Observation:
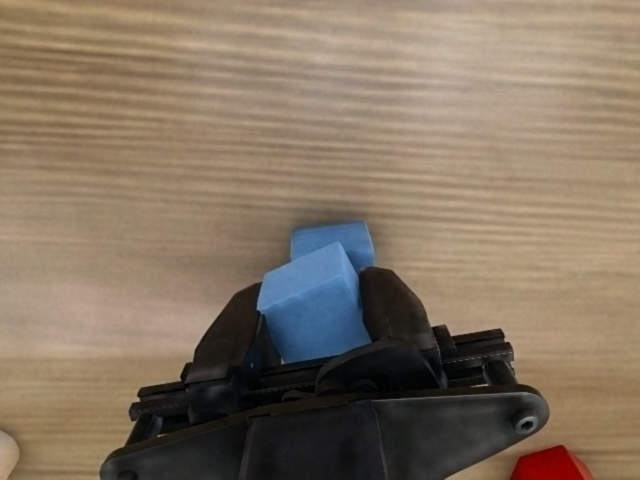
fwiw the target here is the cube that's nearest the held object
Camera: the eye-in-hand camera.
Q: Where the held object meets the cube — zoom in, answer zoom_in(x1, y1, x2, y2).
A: zoom_in(200, 150, 430, 380)
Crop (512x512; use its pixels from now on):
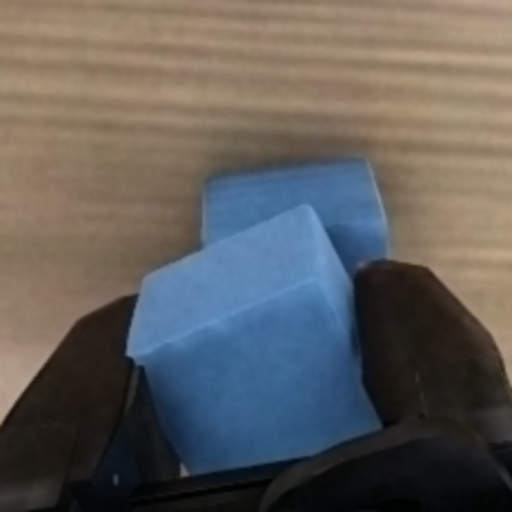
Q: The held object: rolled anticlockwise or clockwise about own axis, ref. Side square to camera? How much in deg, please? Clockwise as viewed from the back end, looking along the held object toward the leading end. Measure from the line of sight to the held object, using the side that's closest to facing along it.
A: 28.5° anticlockwise
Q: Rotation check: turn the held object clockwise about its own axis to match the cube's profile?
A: Yes
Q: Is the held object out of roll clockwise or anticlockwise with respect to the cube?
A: Anticlockwise
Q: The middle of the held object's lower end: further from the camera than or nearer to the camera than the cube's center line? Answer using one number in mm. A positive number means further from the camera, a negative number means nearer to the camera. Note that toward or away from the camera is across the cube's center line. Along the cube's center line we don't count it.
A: -2
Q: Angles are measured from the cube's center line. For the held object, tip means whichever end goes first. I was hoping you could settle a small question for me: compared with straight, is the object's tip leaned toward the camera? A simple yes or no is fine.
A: No
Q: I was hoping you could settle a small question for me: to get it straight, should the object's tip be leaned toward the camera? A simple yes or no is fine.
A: Yes
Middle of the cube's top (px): (302, 311)
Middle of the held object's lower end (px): (264, 313)
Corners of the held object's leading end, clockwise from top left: (139, 276), (309, 199), (387, 348), (223, 418)
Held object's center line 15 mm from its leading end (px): (262, 359)
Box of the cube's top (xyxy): [200, 219, 398, 396]
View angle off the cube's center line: 29.7°
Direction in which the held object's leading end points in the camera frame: [0.01, -0.36, 0.93]
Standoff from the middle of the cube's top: 3 mm
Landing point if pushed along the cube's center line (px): (263, 302)
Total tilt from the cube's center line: 4.7°
